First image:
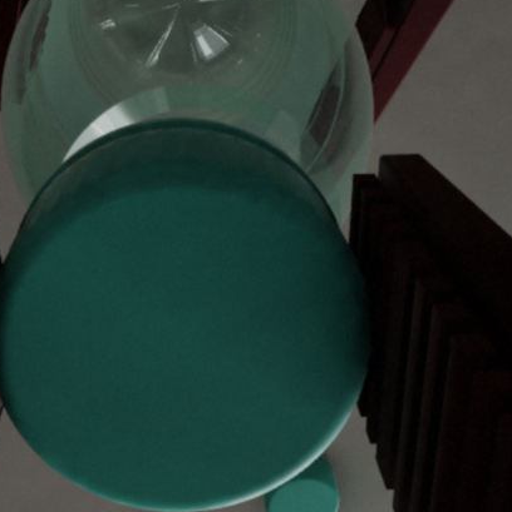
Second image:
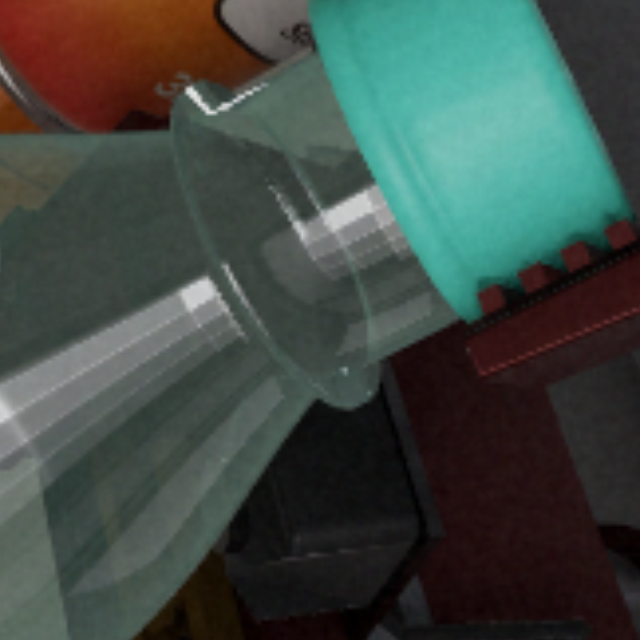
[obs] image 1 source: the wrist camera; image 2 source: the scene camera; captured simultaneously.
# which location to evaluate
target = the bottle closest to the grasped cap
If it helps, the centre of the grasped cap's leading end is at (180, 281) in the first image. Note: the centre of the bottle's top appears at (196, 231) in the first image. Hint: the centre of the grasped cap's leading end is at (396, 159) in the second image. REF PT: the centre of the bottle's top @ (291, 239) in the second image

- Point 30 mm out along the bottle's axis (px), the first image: (204, 372)
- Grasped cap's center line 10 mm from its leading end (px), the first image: (181, 321)
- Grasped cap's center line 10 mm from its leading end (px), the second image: (494, 109)
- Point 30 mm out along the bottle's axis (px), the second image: (576, 84)
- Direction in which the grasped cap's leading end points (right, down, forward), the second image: [-0.89, 0.42, 0.20]
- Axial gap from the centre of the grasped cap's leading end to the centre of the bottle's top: 0.0124 m
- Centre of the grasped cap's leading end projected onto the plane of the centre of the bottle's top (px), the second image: (282, 221)
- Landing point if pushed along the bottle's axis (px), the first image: (180, 234)
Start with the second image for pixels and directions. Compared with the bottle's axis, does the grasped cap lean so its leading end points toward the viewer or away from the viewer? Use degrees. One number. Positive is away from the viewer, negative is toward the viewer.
-5
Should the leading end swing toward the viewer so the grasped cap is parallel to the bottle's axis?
No
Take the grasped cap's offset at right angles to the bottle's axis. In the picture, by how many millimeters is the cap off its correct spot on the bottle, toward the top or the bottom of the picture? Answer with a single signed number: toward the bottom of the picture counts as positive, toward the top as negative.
-1.8 mm
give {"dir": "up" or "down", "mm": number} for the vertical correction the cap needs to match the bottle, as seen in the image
{"dir": "down", "mm": 1.8}
